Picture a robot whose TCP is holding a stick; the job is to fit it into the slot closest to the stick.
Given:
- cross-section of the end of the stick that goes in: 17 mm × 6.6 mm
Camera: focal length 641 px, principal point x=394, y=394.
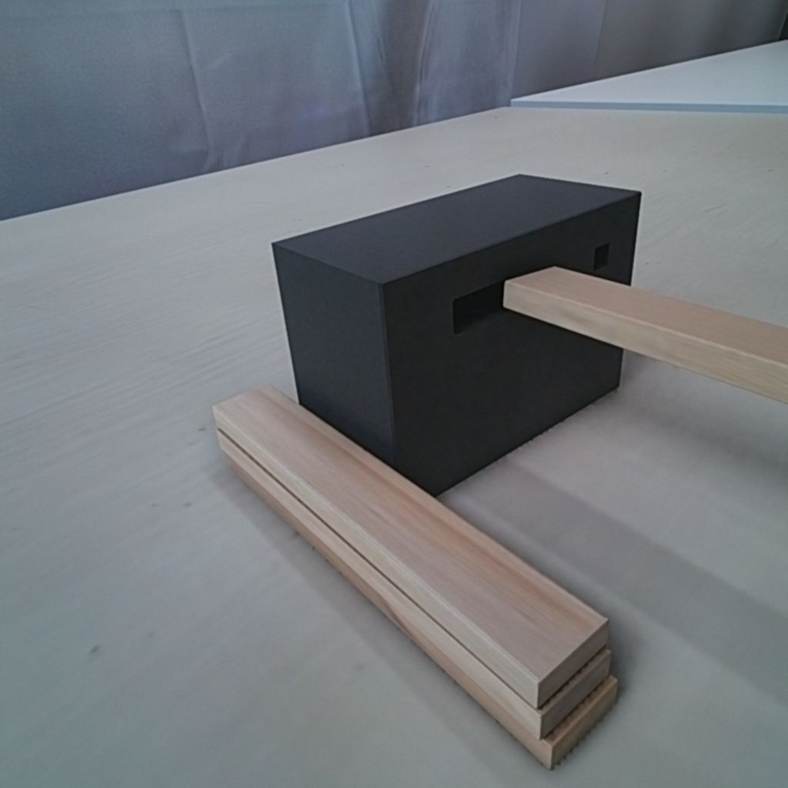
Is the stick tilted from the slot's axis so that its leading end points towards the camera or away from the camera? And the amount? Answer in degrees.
0°
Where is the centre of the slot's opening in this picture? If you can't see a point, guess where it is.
x=484, y=305
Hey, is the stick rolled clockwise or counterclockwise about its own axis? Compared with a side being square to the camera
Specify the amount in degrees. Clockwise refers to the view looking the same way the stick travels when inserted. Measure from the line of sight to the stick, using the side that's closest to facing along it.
22° counterclockwise
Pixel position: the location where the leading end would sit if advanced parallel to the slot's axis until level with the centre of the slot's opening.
x=520, y=283
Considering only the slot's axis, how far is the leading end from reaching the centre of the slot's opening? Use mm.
2.6 mm
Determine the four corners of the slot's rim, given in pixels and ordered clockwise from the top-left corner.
x=452, y=300, x=513, y=275, x=513, y=310, x=453, y=336
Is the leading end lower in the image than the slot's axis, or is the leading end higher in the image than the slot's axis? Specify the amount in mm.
7.2 mm higher
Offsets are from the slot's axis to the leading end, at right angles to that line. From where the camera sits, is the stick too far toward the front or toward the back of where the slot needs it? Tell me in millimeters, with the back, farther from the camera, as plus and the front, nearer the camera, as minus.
+9.6 mm
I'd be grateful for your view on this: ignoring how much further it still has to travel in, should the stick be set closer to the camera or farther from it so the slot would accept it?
closer
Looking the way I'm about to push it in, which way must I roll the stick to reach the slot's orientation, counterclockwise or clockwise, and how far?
Counterclockwise, 4°.
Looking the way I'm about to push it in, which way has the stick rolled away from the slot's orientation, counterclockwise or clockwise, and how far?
Clockwise, 4°.
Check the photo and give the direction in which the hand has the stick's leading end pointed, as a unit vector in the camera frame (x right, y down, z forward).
[-0.62, -0.35, 0.70]
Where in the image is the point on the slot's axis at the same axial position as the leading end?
x=492, y=308
